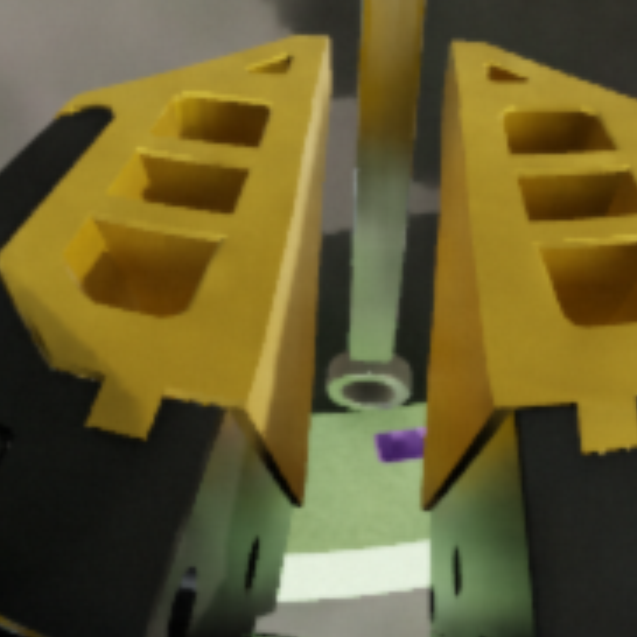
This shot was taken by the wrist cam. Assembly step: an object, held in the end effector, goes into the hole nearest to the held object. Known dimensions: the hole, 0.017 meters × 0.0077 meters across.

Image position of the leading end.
(367, 399)

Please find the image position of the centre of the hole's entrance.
(419, 443)

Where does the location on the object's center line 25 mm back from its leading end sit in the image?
(372, 336)

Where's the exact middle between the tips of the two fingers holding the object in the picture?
(389, 59)

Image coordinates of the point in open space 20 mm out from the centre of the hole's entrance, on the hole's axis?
(429, 401)

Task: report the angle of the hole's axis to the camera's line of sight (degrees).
27°

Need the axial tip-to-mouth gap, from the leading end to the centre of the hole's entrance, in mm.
11 mm

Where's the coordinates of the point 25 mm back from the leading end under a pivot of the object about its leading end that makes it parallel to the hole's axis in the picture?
(373, 337)

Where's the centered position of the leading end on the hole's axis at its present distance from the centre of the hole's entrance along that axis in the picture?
(424, 422)

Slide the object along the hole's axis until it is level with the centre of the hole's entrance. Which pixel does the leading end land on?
(365, 421)

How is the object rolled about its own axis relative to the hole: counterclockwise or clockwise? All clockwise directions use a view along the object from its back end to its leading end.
Clockwise

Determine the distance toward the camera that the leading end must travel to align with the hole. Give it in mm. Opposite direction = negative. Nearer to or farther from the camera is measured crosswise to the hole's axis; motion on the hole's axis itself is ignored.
4

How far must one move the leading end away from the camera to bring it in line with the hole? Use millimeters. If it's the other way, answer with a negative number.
-4

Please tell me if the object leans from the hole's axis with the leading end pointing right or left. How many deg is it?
Right, 1°

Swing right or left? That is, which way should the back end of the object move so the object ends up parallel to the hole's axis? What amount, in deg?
Right, 1°

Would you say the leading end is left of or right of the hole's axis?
Left

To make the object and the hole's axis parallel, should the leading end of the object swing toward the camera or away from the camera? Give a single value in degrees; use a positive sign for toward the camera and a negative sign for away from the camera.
0

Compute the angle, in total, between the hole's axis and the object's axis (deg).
1°
